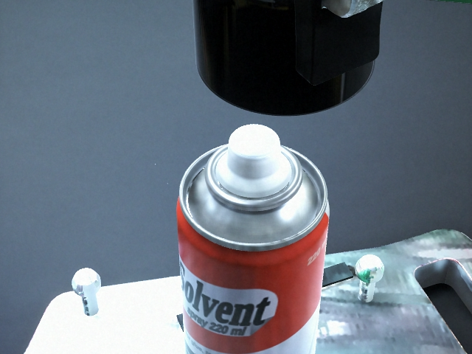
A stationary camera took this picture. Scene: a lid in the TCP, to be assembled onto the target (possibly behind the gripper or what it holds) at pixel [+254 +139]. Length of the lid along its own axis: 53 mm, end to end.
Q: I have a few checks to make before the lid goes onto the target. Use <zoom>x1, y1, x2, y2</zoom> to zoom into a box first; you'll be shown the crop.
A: <zoom>160, 0, 400, 240</zoom>
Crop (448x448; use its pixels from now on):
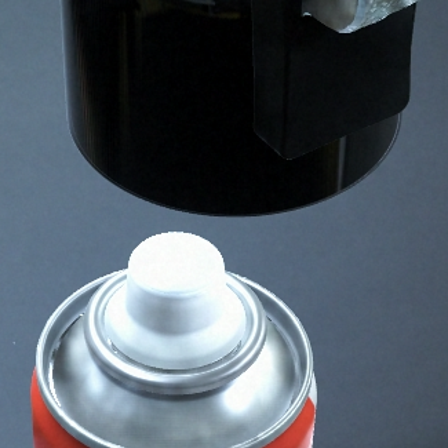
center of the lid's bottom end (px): (233, 105)
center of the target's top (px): (176, 261)
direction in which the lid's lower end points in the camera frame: [0.02, 0.70, 0.72]
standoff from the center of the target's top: 34.4 mm
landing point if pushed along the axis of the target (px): (225, 266)
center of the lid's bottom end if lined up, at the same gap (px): (179, 100)
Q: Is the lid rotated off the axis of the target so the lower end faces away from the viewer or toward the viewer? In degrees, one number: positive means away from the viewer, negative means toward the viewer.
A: 1
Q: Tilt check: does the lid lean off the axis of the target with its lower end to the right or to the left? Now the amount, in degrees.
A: 1° right
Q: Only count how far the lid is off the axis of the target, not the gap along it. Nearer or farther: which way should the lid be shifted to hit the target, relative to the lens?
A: Farther
